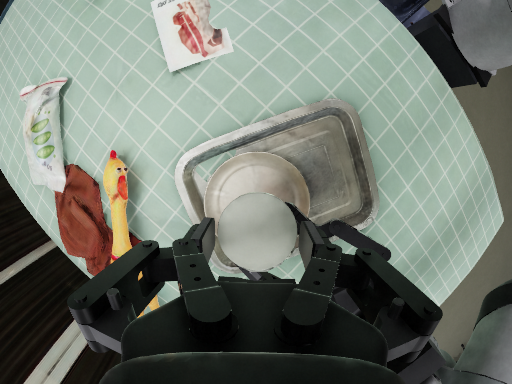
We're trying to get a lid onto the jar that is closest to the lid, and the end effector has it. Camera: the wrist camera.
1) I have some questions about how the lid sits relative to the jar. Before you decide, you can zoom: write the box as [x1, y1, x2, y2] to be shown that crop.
[200, 150, 370, 320]
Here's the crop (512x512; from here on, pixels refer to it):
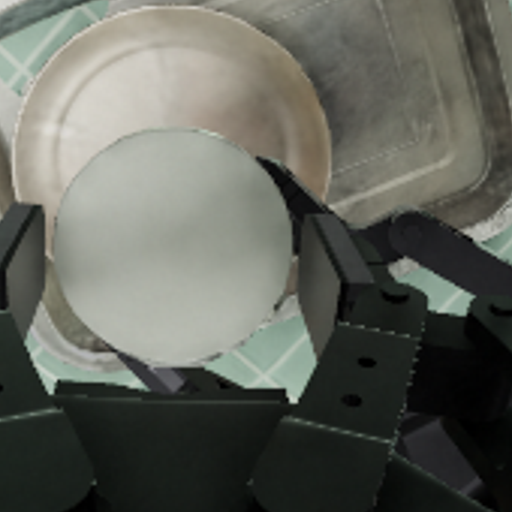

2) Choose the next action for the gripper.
Swing the lid's rear end 11 deg away from the camera, pivoting on its leading end. Move the lid 1.3 mm left and 15.4 mm away from the camera. Then guide it straight on.

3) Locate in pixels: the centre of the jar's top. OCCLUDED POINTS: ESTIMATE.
[177, 288]

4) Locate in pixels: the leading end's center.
[180, 243]

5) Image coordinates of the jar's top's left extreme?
[86, 291]

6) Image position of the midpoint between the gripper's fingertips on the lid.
[172, 253]

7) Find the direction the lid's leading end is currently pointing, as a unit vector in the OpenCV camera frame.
[0.01, -0.05, 1.00]

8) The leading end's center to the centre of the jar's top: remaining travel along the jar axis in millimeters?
7.4 mm

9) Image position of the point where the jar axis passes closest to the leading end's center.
[177, 301]

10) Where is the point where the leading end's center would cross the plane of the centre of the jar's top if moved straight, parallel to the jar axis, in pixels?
[179, 231]

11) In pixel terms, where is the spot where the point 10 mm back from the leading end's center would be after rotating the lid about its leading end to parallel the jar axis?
[181, 261]
